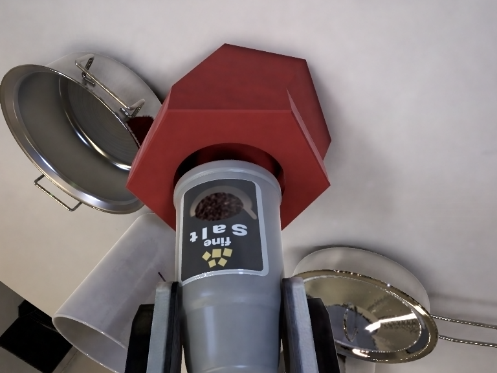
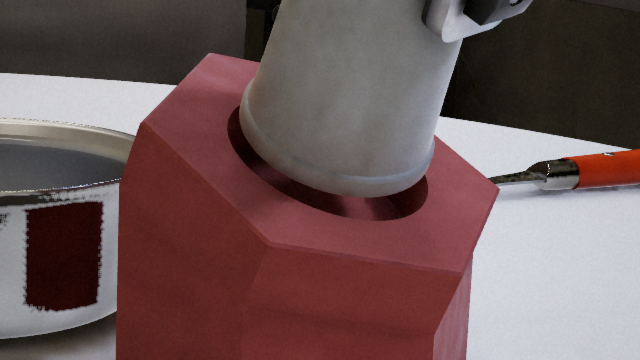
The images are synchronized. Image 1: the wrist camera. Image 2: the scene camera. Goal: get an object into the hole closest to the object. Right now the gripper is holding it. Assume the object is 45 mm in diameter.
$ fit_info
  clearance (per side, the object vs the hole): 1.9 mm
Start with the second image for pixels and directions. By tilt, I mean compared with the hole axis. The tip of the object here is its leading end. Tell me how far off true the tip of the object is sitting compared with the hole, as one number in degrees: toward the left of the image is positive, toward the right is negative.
-4°
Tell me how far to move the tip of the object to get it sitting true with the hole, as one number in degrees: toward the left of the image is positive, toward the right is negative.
4°
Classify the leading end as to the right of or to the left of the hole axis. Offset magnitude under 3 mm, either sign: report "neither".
neither
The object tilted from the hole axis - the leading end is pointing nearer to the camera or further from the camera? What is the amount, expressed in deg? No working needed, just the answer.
Further, 6°
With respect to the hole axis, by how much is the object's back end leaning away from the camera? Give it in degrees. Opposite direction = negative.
-6
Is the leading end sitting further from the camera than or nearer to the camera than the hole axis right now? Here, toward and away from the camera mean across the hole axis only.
Further
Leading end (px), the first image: (227, 193)
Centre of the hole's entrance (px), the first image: (230, 187)
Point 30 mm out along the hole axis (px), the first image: (231, 243)
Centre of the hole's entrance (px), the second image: (328, 155)
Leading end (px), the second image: (333, 137)
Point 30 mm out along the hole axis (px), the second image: (374, 44)
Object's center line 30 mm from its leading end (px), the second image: (369, 28)
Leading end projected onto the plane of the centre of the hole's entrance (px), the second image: (327, 153)
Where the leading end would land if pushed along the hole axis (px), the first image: (227, 186)
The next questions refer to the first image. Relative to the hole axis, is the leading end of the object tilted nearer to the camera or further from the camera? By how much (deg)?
Nearer, 7°
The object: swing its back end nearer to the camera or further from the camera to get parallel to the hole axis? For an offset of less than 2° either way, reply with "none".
Nearer
